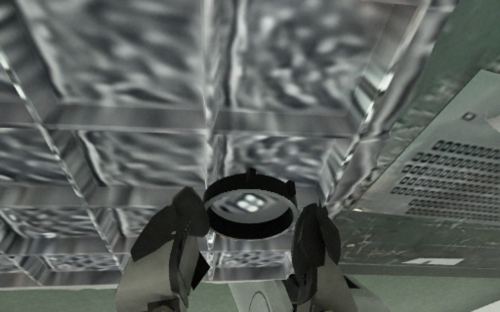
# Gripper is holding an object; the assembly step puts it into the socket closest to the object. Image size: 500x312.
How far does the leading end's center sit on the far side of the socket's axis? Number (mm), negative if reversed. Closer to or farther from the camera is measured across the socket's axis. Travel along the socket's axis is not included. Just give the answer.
2.6

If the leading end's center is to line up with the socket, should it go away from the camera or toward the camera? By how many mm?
2.6 mm toward

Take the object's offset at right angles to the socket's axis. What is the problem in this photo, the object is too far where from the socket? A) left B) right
A

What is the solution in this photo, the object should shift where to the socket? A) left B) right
B
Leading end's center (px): [249, 198]
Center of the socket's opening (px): [275, 175]
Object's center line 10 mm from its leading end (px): [249, 215]
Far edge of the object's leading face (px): [253, 220]
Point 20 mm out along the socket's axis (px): [281, 207]
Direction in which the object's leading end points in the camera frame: [0.01, -0.72, 0.69]
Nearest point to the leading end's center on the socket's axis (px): [278, 191]
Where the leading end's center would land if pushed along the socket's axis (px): [248, 181]
